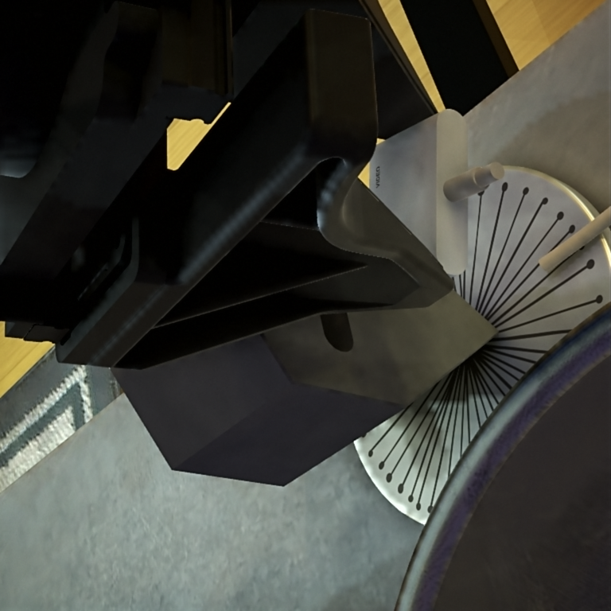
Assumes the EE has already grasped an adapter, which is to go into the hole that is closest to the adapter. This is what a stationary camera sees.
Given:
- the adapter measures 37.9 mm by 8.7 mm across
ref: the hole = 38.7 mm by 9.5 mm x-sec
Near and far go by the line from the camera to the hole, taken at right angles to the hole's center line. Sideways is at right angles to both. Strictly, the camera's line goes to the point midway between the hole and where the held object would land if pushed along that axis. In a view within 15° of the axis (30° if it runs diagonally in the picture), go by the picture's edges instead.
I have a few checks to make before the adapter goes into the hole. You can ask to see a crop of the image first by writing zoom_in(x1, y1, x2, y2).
zoom_in(241, 40, 611, 410)
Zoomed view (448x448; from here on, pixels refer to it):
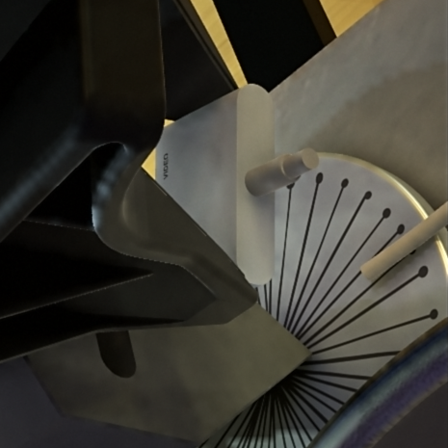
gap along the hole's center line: 23.6 mm
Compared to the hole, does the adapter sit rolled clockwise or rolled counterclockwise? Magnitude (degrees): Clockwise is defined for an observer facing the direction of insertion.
clockwise, 0.4 degrees
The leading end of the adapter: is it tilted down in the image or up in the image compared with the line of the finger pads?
up
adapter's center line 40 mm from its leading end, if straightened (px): [322, 100]
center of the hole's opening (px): [103, 294]
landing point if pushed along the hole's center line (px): [94, 280]
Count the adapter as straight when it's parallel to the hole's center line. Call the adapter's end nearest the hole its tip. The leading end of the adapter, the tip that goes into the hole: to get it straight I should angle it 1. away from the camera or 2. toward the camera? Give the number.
2
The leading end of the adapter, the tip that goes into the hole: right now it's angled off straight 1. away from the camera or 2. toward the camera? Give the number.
1
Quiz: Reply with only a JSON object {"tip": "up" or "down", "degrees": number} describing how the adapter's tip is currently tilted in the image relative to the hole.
{"tip": "up", "degrees": 9.5}
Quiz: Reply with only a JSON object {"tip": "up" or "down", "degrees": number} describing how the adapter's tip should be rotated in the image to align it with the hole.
{"tip": "down", "degrees": 9.5}
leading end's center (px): [172, 218]
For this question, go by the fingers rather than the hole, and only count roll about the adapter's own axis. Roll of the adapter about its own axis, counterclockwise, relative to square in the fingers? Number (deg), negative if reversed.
-0.1
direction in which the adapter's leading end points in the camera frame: [-0.53, 0.19, 0.83]
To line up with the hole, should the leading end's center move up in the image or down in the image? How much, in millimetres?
down, 3.4 mm
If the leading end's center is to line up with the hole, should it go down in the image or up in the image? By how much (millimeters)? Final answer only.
down, 3.4 mm
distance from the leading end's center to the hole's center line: 3.4 mm
